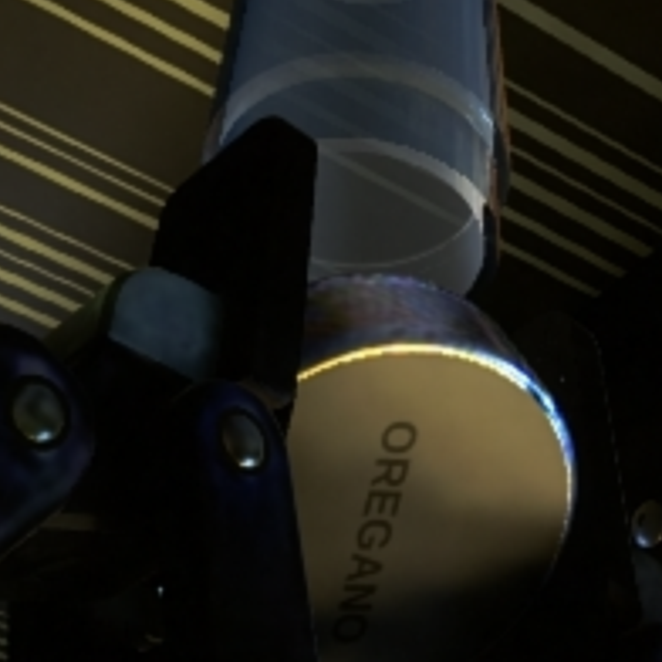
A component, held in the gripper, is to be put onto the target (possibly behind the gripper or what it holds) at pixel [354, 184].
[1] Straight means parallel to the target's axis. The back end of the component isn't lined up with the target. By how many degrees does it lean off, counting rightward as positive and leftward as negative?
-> +17.1°
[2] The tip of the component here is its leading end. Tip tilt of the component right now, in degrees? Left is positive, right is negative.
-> +17.1°
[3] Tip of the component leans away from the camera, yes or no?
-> Yes
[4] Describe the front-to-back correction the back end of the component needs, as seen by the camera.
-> Leaning away from the camera
